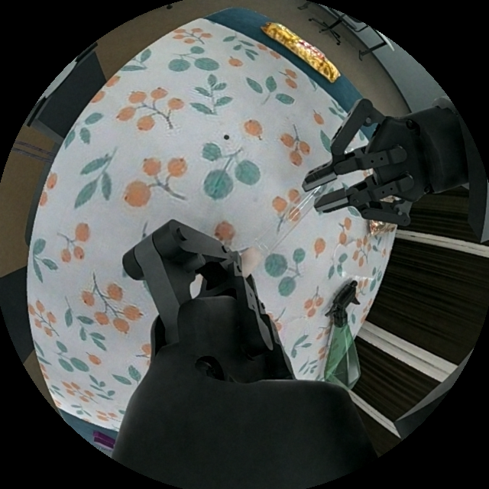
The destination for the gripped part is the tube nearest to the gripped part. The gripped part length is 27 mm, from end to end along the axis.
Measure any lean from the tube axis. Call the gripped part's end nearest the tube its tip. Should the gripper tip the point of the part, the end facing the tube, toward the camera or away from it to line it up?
Toward the camera
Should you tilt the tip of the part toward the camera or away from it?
toward
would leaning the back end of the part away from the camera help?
yes
